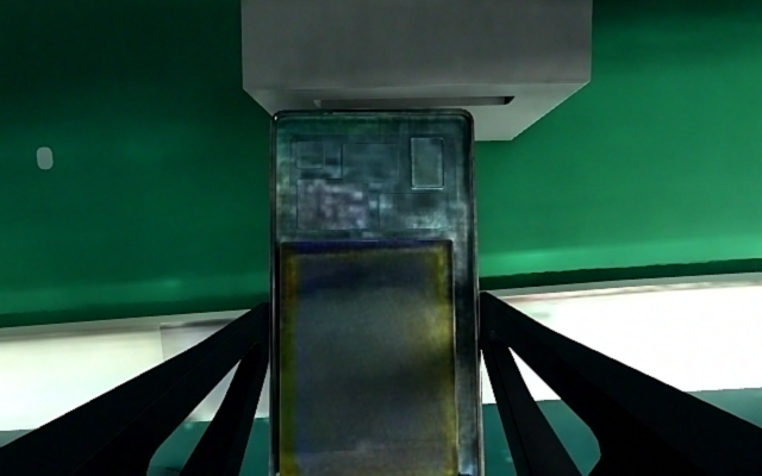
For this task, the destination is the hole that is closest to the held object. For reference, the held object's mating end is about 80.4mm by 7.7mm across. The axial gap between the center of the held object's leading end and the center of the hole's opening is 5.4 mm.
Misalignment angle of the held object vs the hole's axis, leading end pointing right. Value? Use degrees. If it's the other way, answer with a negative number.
-1
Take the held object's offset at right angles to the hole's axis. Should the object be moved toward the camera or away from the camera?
away from the camera
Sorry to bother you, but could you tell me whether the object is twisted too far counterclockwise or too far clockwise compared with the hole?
Clockwise
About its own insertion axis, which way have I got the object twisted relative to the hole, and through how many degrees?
Clockwise, through 3 degrees.
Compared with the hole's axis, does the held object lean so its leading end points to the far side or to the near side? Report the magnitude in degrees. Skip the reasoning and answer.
far side, 5°
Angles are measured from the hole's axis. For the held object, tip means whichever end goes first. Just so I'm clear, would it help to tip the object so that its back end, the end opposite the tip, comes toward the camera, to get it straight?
No
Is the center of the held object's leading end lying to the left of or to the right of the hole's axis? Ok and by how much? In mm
left, 16.3 mm
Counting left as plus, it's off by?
16.3 mm
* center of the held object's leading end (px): (372, 112)
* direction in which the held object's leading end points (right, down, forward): [-0.01, -1.00, 0.05]
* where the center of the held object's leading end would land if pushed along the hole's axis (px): (372, 99)
